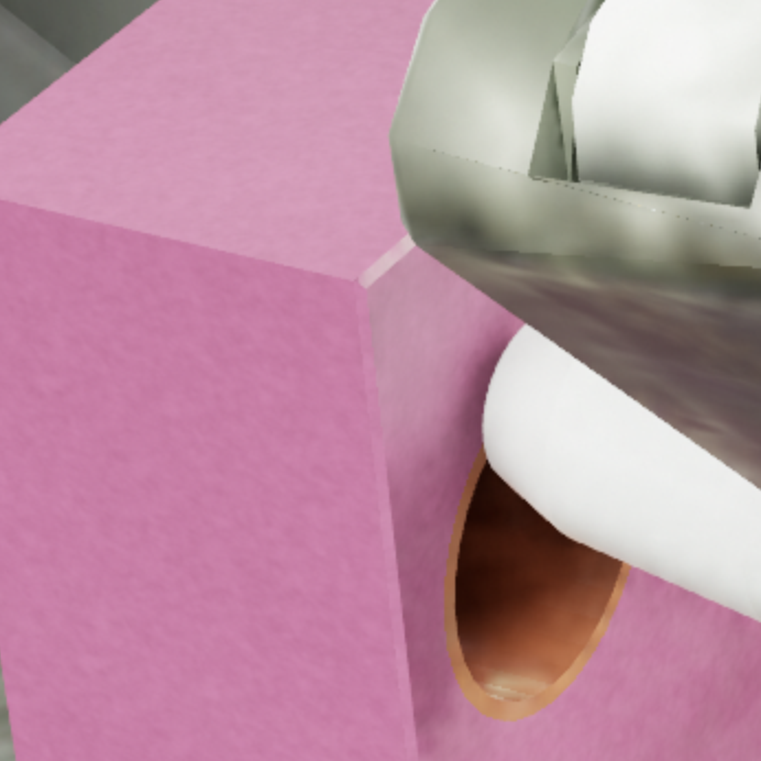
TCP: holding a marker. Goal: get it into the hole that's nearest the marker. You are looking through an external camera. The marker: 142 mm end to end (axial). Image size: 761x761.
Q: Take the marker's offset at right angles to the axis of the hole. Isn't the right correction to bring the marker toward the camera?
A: No

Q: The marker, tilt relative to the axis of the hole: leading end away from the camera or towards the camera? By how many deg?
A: 2° towards

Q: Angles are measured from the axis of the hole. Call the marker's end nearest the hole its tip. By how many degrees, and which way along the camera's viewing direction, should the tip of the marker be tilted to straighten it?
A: 2° away from the camera

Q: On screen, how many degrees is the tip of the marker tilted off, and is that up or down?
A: 2°, up

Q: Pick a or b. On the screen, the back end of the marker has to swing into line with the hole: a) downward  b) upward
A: b
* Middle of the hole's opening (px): [547, 536]
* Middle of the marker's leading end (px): [523, 393]
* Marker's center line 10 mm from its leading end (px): [666, 434]
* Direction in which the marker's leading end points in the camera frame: [-0.85, -0.27, 0.44]
